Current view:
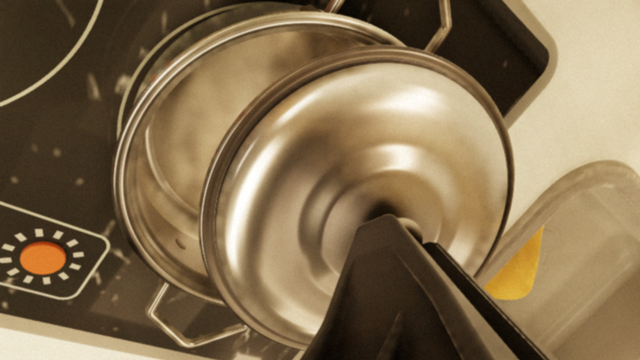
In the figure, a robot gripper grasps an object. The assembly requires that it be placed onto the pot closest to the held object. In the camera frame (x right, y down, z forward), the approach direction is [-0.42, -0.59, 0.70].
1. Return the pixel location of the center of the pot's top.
[301, 184]
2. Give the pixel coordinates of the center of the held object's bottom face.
[372, 215]
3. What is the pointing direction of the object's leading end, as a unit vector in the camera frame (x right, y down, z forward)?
[-0.41, -0.44, 0.80]
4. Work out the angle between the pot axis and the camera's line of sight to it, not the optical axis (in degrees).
37°
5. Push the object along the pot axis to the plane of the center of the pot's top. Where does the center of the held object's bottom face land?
[345, 173]
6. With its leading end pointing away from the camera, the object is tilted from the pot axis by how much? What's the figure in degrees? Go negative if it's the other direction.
10
